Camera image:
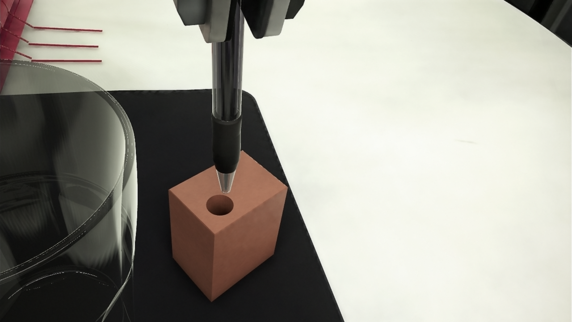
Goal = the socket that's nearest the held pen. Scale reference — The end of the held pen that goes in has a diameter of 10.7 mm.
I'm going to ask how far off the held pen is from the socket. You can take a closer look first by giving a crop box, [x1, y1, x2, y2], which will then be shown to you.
[150, 90, 320, 260]
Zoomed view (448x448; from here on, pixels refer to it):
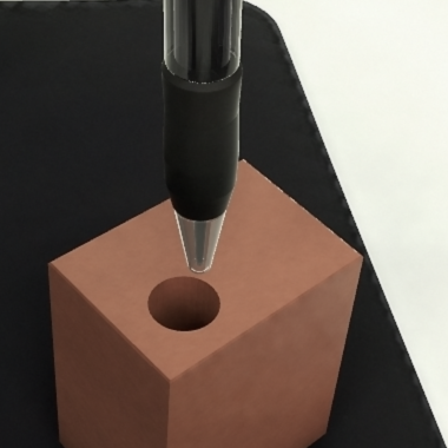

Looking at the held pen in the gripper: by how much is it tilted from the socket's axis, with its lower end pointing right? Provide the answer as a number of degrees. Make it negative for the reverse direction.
2

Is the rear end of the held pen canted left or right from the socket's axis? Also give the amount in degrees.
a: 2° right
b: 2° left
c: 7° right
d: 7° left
b

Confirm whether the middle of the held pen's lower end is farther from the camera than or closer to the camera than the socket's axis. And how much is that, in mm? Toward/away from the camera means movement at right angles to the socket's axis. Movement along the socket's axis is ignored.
4.9 mm closer

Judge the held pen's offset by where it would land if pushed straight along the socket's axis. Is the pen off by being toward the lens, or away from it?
Toward the lens, 4.9 mm.

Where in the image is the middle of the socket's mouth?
(184,303)

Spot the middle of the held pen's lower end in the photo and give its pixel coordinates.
(199,266)

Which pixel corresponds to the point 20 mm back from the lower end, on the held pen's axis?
(200,170)

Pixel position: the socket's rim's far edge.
(186,276)

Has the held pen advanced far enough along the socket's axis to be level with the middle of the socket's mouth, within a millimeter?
no

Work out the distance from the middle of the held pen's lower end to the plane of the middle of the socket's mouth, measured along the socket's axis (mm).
14.6

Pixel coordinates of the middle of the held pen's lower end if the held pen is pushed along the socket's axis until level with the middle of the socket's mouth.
(195,326)

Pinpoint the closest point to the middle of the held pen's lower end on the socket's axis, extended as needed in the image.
(187,242)

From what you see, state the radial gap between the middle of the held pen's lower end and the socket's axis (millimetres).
5.3
